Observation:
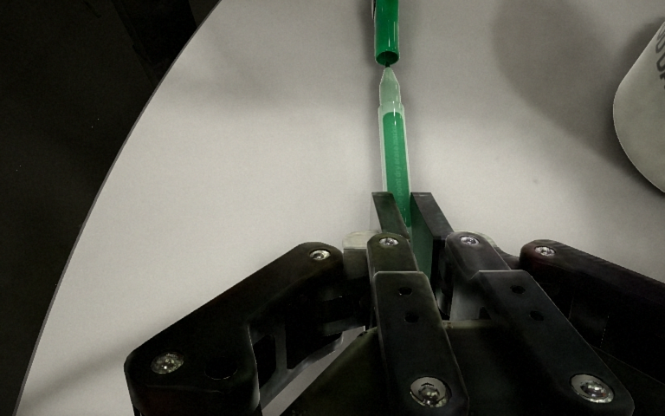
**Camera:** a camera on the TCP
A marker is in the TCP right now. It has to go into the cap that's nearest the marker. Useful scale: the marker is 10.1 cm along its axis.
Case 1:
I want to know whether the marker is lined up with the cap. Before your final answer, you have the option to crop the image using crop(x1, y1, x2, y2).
crop(340, 20, 440, 120)
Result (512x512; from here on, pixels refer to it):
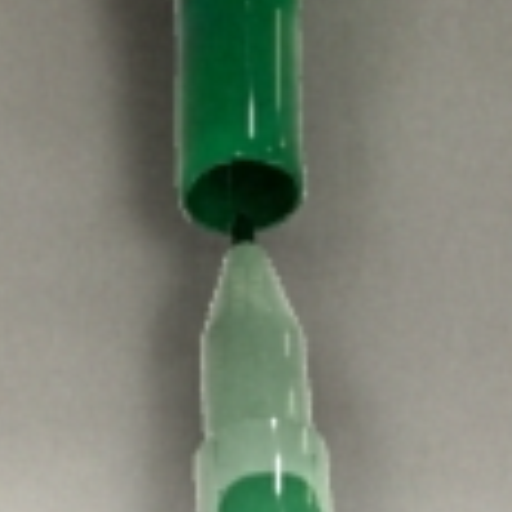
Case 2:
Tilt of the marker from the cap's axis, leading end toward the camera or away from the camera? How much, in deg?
Away, 3°
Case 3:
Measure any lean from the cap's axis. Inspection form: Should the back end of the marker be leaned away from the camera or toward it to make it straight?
The back end should be leaned 3° away from the camera.
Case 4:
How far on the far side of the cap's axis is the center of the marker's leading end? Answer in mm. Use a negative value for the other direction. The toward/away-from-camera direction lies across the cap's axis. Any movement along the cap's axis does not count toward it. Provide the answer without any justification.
0.8
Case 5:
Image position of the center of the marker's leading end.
[241, 205]
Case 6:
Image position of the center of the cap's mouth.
[241, 196]
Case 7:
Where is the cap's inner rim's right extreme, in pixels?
[297, 191]
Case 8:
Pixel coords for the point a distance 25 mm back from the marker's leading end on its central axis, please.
[260, 457]
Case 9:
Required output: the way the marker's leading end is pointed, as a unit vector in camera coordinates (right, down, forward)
[-0.01, -0.91, 0.41]
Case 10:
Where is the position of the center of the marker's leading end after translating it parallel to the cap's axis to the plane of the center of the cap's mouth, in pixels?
[241, 202]
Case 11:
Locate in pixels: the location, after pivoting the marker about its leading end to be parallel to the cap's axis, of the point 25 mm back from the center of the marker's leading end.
[254, 467]
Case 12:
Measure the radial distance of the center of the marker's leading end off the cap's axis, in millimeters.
0.8 mm
